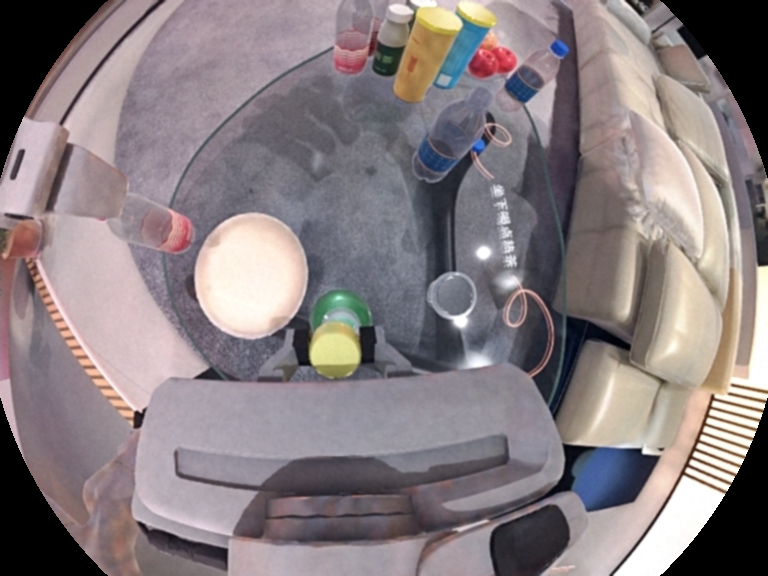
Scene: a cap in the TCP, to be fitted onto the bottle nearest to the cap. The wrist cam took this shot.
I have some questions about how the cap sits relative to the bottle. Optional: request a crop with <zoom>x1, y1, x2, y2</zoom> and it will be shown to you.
<zoom>290, 300, 390, 400</zoom>
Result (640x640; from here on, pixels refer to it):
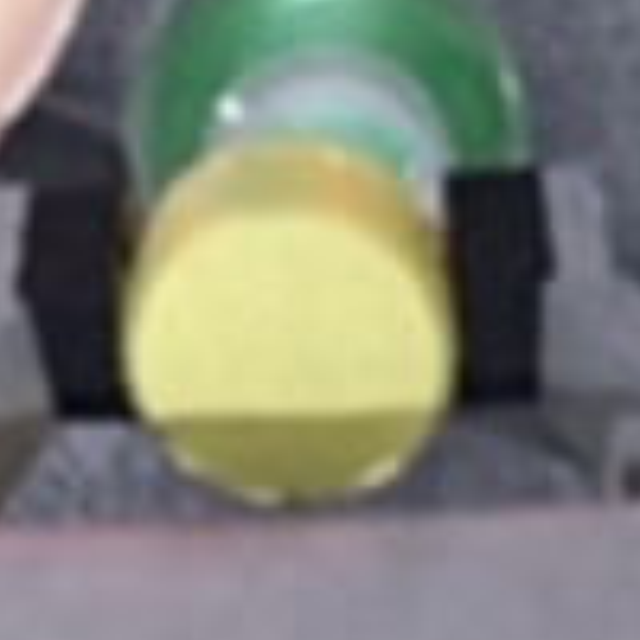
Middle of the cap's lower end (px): (293, 287)
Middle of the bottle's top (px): (327, 191)
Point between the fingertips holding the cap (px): (289, 213)
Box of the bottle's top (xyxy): [221, 85, 434, 295]
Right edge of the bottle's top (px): (434, 190)
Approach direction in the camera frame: [-0.16, 0.01, 0.99]
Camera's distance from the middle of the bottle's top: 21.2 cm
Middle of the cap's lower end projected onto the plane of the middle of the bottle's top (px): (298, 227)
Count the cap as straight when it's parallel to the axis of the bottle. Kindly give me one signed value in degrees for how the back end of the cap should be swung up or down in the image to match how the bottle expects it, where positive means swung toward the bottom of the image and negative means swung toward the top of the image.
-9°
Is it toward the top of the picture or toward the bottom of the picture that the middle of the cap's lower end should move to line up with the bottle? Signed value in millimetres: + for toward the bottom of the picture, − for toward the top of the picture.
-4.3
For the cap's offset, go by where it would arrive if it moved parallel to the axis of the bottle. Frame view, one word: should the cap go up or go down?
up
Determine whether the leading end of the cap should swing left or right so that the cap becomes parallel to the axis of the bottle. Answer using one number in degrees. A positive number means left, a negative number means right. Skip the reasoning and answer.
1
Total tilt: 9 deg
